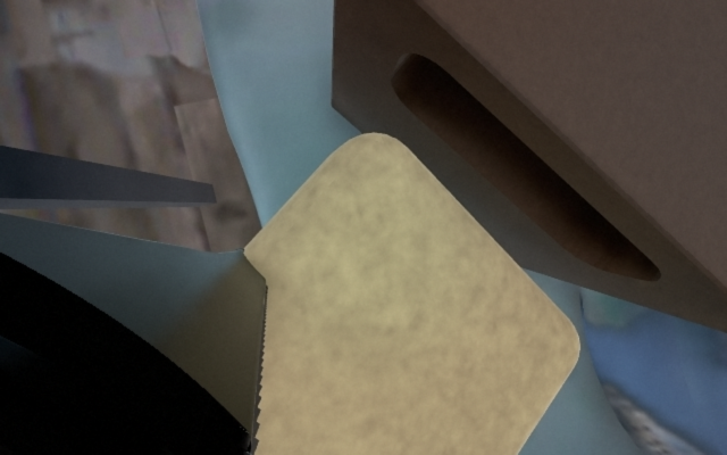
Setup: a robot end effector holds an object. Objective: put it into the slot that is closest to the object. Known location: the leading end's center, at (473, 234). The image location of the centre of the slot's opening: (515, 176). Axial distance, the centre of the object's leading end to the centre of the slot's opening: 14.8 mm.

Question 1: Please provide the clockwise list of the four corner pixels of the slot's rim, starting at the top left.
(409, 37), (682, 289), (583, 266), (384, 88)
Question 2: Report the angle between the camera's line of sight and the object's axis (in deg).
70 degrees
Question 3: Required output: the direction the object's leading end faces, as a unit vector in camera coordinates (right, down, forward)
[0.64, -0.75, 0.18]
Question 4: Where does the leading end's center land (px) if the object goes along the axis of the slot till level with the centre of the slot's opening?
(519, 179)
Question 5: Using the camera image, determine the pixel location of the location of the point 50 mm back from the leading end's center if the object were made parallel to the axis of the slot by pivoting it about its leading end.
(317, 424)
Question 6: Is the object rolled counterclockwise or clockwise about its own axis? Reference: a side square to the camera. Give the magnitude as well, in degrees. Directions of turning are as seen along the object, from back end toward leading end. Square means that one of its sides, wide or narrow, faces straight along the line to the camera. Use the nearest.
clockwise, 29 degrees
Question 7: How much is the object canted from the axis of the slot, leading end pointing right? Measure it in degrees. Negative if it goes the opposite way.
-1
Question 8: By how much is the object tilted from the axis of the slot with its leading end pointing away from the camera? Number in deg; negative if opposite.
10
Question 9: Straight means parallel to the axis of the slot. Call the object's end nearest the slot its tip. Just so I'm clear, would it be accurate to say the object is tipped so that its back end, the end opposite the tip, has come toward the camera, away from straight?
Yes
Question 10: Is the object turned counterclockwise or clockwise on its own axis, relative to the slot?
clockwise
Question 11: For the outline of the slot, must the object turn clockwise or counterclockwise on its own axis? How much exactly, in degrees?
counterclockwise, 8 degrees
